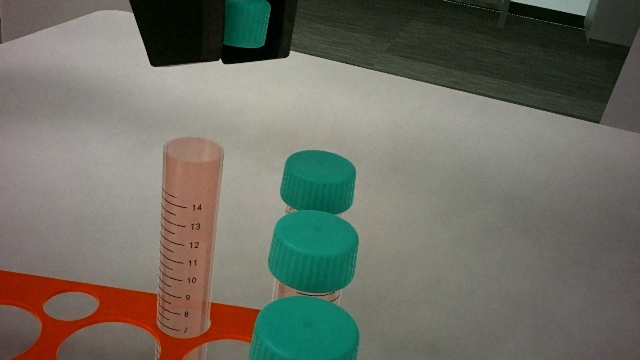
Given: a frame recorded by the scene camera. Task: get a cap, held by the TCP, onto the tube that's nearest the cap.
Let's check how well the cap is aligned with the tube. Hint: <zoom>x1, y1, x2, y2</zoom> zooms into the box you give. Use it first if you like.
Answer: <zoom>100, 20, 330, 250</zoom>
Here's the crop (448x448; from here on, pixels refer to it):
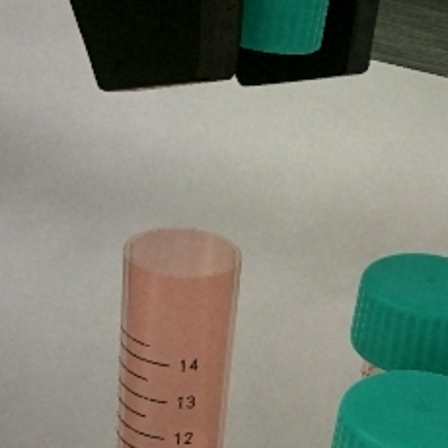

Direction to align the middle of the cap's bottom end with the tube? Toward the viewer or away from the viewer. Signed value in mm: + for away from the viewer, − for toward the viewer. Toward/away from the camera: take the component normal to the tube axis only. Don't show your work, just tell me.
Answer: 0

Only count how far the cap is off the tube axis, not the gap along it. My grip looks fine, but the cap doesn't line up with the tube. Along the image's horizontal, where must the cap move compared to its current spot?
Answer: To the left of it.

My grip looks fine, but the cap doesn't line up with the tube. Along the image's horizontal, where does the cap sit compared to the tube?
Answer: To the right of it.

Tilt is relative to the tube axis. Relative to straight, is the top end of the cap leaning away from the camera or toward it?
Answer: It leans 3 degrees away from the camera.

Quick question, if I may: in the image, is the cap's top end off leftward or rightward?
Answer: It is off 7° rightward.

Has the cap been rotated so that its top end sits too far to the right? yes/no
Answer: yes
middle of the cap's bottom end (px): (242, 27)
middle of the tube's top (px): (183, 251)
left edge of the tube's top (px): (122, 245)
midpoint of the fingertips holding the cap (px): (245, 85)
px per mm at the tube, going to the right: 7.1
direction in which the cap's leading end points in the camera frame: [-0.26, 0.89, 0.38]

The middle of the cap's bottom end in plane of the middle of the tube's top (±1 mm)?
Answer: no
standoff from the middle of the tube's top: 33 mm
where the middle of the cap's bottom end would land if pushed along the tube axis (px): (222, 253)
